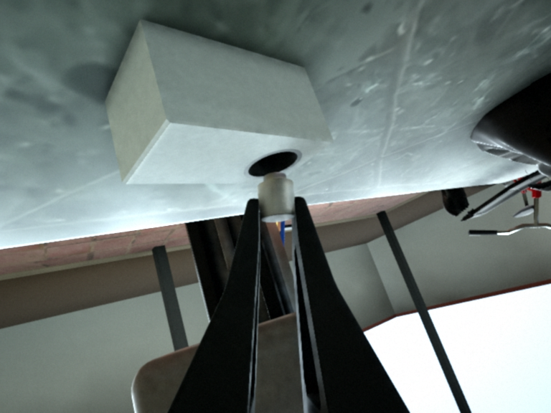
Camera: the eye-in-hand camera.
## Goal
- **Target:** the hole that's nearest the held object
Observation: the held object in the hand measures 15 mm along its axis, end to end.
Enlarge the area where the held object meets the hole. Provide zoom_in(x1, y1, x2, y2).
zoom_in(210, 140, 310, 240)
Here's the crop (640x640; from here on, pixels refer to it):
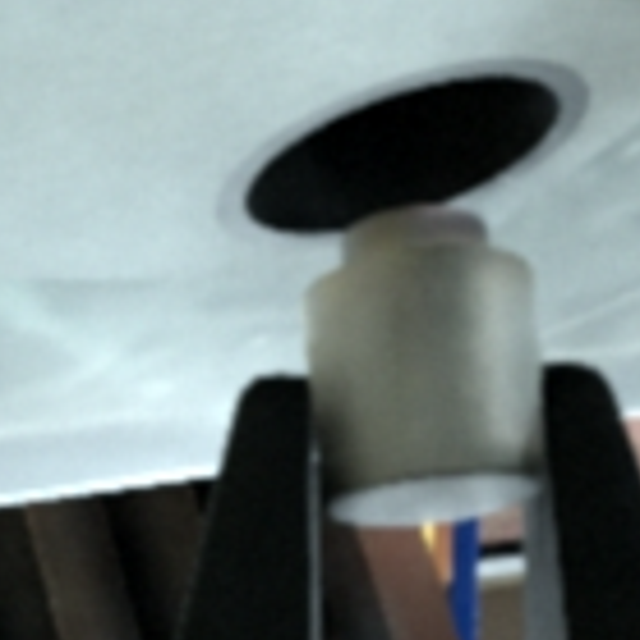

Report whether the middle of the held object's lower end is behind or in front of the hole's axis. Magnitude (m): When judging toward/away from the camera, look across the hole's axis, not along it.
0.0064 m behind

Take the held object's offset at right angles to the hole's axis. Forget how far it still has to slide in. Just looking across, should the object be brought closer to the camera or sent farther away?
closer

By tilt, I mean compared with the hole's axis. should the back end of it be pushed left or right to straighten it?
right

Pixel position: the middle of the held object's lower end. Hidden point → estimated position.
(411, 229)

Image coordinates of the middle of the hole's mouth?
(403, 159)

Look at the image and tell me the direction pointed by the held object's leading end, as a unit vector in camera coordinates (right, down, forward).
[-0.11, -0.96, 0.26]

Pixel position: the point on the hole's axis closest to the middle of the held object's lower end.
(411, 183)

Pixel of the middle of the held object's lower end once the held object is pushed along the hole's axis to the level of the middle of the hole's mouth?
(404, 207)
